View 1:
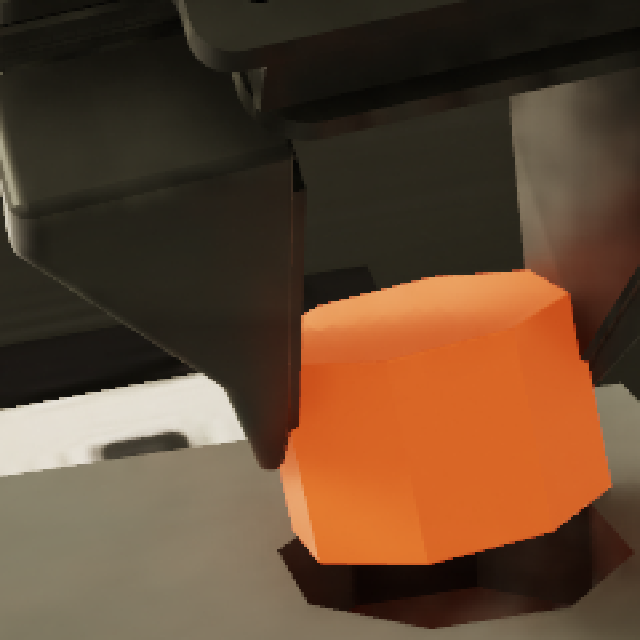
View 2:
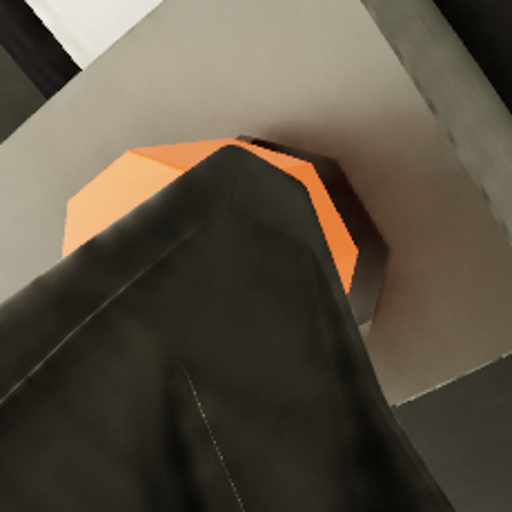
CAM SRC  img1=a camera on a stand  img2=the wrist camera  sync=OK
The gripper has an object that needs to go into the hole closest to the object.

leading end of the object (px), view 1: (449, 510)
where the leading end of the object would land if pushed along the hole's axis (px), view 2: (261, 250)

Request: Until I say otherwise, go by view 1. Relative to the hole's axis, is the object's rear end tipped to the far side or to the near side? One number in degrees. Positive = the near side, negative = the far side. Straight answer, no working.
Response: -5.9

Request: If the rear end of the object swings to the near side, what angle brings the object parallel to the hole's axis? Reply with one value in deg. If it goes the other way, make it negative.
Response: 5.9
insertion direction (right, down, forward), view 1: [0.10, 0.93, 0.37]
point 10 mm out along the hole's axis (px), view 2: (234, 282)
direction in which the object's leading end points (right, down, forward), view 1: [0.22, 0.94, 0.25]
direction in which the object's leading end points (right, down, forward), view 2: [0.55, -0.12, 0.83]
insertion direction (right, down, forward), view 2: [0.40, -0.18, 0.90]
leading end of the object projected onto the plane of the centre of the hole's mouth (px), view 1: (451, 545)
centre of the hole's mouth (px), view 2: (265, 260)

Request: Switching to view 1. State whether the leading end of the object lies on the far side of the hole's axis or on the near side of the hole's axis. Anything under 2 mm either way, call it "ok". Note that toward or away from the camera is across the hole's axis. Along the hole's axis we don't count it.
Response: ok

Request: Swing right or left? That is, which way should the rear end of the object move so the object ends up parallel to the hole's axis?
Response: right

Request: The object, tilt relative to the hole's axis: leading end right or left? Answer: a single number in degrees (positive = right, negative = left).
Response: 8.0
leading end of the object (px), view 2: (250, 257)
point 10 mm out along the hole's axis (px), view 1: (448, 456)
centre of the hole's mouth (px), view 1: (453, 551)

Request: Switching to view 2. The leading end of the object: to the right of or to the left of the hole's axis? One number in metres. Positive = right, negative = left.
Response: -0.001

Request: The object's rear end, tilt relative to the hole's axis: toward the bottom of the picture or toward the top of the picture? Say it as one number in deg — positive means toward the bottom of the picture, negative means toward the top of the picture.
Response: -2.7

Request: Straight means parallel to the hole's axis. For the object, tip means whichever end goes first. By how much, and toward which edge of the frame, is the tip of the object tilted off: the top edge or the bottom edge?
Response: 2.7° toward the bottom edge
